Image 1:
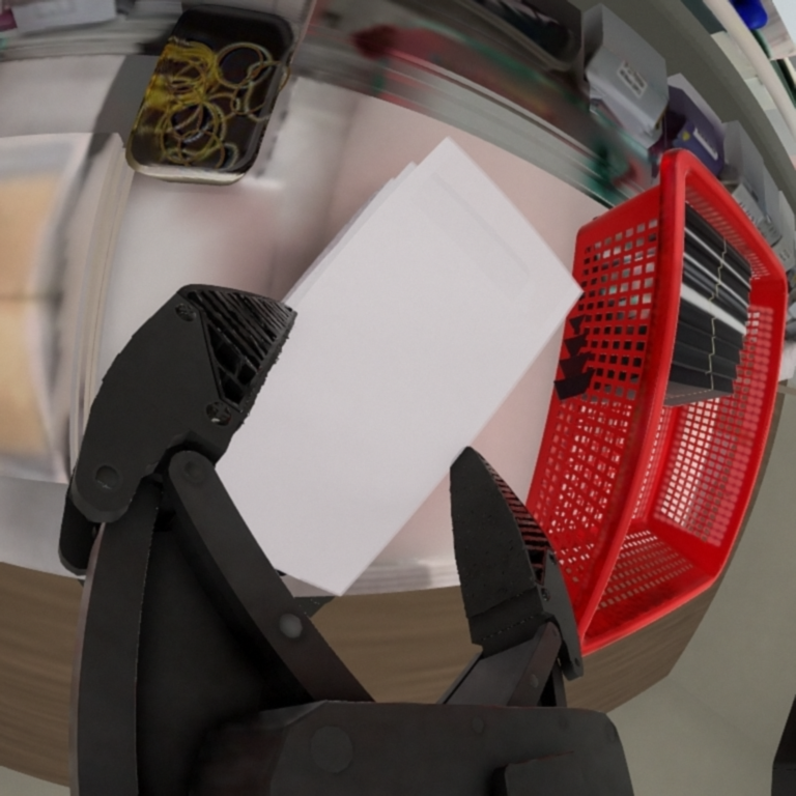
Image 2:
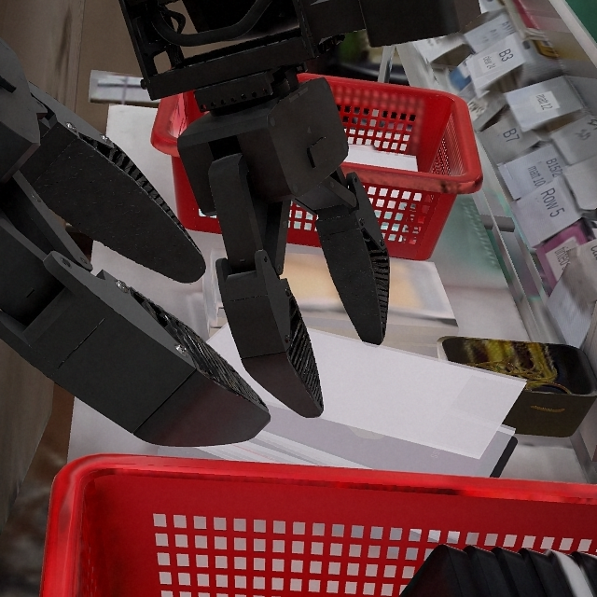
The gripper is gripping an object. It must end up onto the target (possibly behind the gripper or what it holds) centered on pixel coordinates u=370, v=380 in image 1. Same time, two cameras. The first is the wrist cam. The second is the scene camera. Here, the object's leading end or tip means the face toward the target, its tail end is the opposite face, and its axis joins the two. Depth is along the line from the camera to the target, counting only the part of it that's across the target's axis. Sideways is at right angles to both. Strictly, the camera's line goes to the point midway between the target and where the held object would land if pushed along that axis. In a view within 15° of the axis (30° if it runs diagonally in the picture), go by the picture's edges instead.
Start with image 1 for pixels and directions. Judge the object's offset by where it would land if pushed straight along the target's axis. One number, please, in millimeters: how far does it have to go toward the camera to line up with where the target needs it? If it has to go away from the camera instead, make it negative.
-1 mm
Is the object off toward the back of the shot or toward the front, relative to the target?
Toward the front
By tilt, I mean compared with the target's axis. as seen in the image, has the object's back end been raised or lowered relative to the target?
it's been lowered.
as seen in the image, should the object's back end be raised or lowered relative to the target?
it should be raised.
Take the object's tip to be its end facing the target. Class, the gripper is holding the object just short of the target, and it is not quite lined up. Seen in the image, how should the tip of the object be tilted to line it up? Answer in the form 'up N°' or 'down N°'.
down 6°
